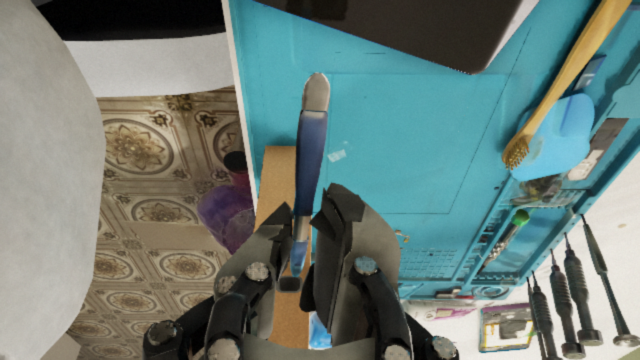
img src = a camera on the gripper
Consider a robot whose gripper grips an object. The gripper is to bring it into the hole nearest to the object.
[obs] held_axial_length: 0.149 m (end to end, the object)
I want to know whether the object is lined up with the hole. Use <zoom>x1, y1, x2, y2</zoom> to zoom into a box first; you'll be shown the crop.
<zoom>240, 220, 340, 320</zoom>
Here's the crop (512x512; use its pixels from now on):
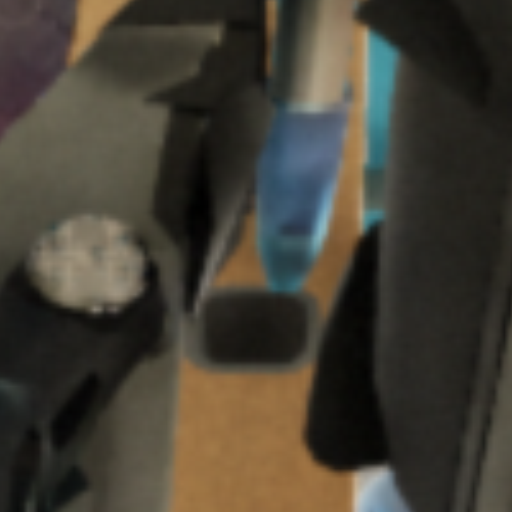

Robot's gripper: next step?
Tilt the object's rear end 3° left and 7° away from the camera, pivoting on its leading end. Move the object 3.9 mm left. Then guide it straight in.
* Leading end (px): x=284, y=286
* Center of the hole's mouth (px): x=252, y=328
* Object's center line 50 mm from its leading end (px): x=307, y=84
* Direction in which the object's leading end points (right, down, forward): [-0.09, 0.57, 0.82]
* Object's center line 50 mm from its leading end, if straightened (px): x=274, y=29
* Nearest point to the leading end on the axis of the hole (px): x=250, y=298
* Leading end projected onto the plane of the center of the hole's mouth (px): x=285, y=316
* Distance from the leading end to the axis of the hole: 4.0 mm
